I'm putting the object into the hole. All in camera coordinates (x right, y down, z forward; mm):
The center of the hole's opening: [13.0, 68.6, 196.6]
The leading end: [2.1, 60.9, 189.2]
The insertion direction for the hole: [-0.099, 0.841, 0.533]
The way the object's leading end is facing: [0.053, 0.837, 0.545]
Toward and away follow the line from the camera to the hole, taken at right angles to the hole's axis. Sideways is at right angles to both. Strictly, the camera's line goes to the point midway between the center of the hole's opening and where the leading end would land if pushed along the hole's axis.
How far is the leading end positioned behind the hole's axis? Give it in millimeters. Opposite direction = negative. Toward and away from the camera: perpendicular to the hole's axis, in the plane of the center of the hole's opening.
-4
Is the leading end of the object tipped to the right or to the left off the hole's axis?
Right
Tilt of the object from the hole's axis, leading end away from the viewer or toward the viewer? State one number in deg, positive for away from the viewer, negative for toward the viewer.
2
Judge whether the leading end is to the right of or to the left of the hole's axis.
Left
